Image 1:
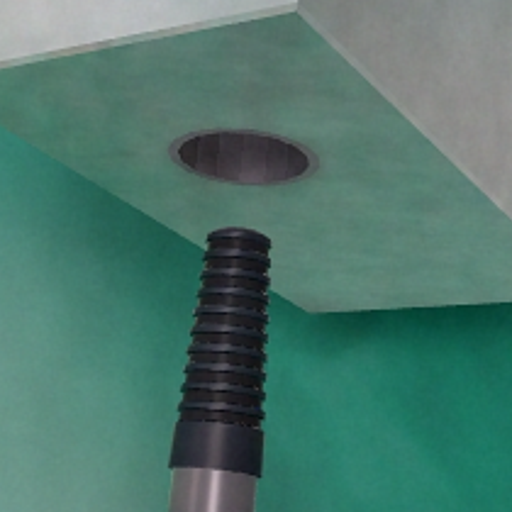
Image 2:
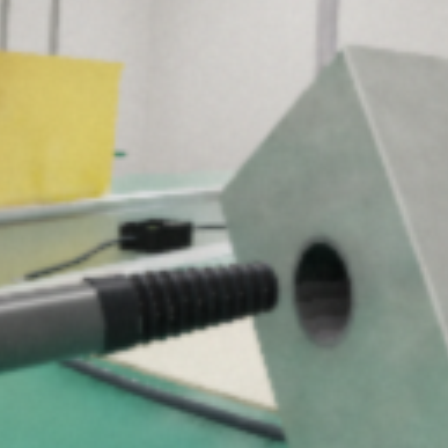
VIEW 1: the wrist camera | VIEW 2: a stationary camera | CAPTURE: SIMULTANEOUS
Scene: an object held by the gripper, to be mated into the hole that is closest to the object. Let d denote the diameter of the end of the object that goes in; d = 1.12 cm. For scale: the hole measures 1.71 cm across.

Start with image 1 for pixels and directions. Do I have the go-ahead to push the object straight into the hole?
Not yet. Tilt the object's tail end 4.5° to the near side, pivoting on its leading end. Then guide it straight in.
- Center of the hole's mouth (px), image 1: (243, 158)
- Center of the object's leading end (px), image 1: (239, 232)
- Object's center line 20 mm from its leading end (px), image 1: (223, 386)
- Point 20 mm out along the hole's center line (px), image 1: (227, 304)
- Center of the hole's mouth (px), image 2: (321, 292)
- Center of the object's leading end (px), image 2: (269, 285)
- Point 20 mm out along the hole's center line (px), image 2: (219, 301)
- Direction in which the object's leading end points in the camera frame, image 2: [0.80, -0.16, 0.58]
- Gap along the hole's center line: 0.0109 m
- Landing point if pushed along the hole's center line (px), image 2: (323, 281)
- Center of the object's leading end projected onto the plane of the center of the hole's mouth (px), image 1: (248, 153)

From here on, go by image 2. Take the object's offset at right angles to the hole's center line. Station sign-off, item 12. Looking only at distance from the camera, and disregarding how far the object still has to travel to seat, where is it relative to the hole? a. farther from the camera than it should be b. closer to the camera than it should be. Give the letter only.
b

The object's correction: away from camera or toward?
Away from the camera.

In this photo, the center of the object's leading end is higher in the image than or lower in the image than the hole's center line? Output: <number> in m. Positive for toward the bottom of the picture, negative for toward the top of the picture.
-0.0018

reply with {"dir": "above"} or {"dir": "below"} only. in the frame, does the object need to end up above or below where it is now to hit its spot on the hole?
{"dir": "below"}
